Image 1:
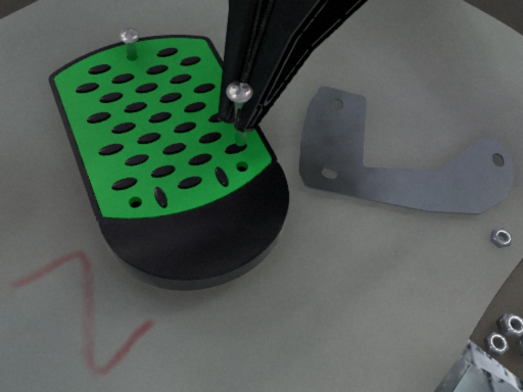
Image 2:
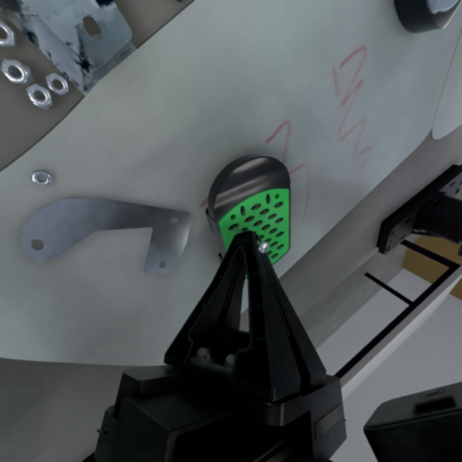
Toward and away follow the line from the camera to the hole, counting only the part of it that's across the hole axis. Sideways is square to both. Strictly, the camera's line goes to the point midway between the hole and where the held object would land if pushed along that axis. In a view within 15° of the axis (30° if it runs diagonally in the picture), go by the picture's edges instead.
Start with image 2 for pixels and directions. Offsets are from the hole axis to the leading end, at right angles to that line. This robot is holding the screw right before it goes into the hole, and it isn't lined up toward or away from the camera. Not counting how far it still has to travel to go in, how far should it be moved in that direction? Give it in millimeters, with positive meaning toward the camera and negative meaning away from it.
+5 mm
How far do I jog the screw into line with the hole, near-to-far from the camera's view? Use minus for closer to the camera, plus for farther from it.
-5 mm
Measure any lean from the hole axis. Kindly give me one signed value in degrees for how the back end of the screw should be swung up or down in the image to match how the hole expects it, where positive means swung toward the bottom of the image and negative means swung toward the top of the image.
+7°
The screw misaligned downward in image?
Yes
